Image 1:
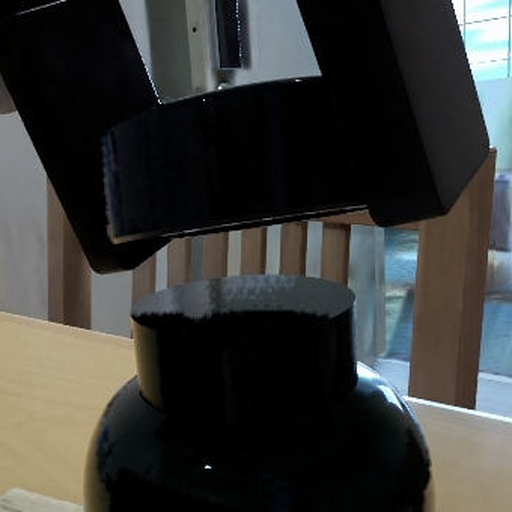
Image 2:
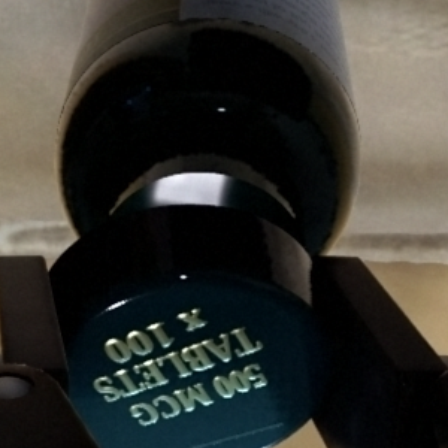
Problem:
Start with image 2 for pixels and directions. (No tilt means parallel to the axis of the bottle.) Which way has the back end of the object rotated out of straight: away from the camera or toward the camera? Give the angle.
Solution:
Away from the camera, 7°
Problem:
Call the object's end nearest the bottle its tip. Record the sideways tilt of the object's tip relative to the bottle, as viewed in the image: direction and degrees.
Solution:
Left, 8°
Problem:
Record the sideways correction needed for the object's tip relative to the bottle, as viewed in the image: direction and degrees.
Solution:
Right, 8°
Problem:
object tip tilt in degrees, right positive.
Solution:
-8
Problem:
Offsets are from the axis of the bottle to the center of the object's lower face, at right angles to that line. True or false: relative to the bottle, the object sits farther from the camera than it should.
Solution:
True
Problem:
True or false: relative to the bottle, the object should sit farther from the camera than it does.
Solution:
False
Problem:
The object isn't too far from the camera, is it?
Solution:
Yes, it is.
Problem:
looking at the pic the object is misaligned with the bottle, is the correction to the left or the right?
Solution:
to the right
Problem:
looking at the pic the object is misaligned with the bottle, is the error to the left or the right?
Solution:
to the left
